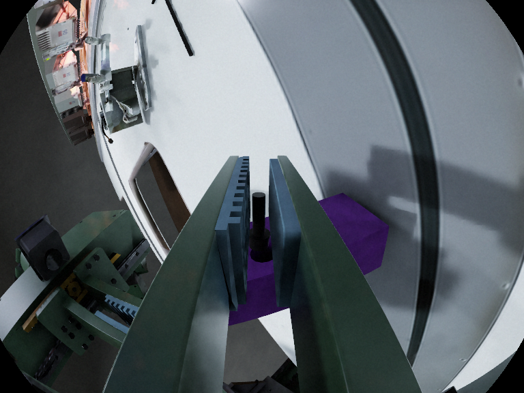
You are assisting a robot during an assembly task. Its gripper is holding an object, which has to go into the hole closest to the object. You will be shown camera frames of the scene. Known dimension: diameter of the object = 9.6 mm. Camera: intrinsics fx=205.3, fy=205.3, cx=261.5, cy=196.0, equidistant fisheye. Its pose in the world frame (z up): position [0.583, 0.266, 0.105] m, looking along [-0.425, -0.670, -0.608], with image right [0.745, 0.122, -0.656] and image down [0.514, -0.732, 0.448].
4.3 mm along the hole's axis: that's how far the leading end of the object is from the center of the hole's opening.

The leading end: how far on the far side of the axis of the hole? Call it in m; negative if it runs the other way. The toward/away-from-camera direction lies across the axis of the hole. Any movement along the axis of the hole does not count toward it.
0.0003
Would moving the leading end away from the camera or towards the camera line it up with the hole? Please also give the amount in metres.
towards, 0.0003 m
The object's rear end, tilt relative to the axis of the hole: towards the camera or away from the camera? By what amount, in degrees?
away, 1 degree
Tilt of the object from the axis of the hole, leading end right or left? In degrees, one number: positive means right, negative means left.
-12
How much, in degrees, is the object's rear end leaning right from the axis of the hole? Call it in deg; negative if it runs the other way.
12
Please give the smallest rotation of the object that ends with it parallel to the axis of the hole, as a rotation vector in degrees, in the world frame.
[9, 4, 7]
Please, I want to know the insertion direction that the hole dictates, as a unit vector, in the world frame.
[0.41, -0.91, 0.00]
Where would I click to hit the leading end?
[258, 245]
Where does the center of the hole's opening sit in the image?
[264, 251]
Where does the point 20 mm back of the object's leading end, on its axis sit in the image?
[258, 202]
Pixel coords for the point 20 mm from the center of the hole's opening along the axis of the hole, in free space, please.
[254, 213]
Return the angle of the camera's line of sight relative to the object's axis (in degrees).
53 degrees
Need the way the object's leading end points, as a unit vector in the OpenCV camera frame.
[-0.01, 0.92, 0.40]
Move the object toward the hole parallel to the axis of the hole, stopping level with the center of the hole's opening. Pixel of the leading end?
[260, 252]
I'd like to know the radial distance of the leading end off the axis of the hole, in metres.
0.0017 m
